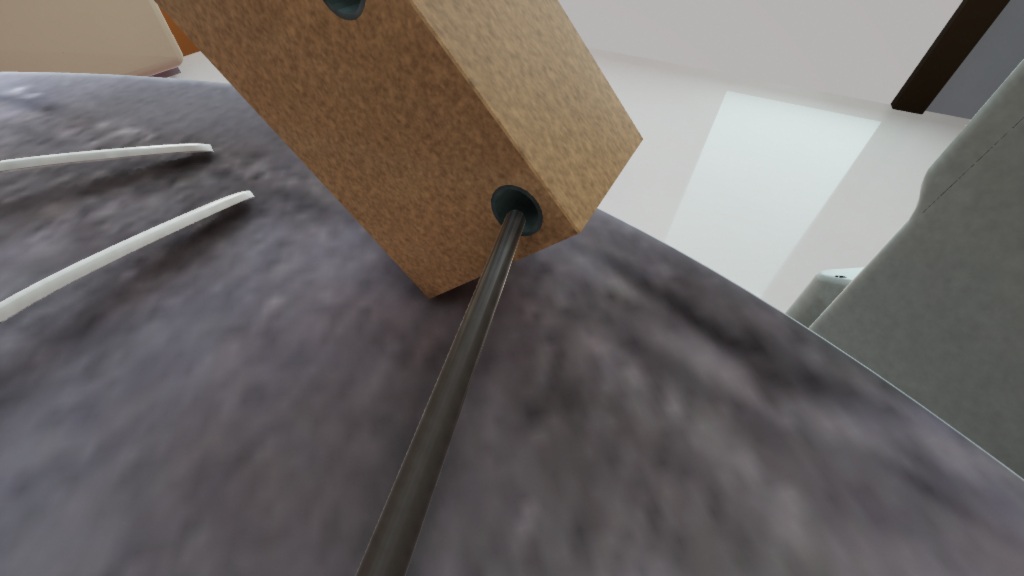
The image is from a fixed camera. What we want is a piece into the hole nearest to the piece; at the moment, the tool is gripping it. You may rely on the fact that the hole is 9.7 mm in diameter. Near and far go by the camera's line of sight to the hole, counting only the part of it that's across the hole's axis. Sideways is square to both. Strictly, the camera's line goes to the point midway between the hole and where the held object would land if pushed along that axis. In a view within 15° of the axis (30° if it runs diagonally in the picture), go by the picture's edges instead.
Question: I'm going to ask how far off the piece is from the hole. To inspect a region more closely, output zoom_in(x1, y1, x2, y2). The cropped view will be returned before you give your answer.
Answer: zoom_in(400, 160, 580, 340)
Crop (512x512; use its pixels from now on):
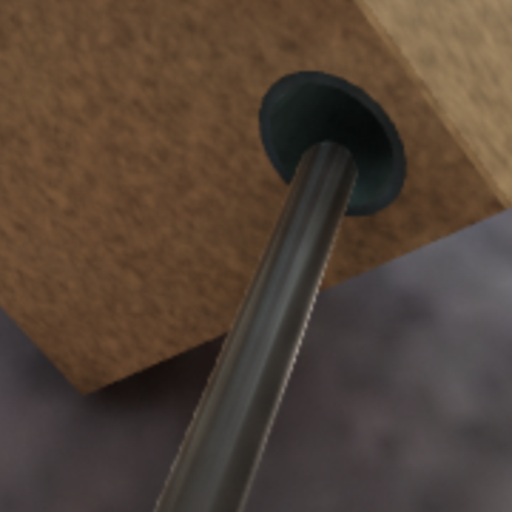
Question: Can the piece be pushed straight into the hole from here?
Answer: No. Tilt the piece's back end 13 deg left and 8 deg away from the camera, pivoting on its leading end. Then slide it straight in.
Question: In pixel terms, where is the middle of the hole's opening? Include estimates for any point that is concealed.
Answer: [330, 146]
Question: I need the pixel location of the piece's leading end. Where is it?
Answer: [332, 159]
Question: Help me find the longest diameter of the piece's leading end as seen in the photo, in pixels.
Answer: 58
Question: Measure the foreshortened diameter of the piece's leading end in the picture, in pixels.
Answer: 46
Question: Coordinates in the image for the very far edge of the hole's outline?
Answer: [298, 183]
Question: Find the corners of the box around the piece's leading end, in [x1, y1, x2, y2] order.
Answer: [304, 135, 360, 183]
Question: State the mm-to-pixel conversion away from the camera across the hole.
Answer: 10.5
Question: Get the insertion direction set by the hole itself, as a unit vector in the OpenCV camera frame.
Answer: [0.47, -0.64, 0.61]
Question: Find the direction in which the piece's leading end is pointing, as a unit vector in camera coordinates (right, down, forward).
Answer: [0.23, -0.70, 0.68]
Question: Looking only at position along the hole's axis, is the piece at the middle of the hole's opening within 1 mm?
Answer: Yes
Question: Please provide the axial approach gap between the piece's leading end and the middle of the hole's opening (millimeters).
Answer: 1
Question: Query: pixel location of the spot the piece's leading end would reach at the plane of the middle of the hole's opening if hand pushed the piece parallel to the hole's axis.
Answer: [337, 153]
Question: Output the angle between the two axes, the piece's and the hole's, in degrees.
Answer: 15
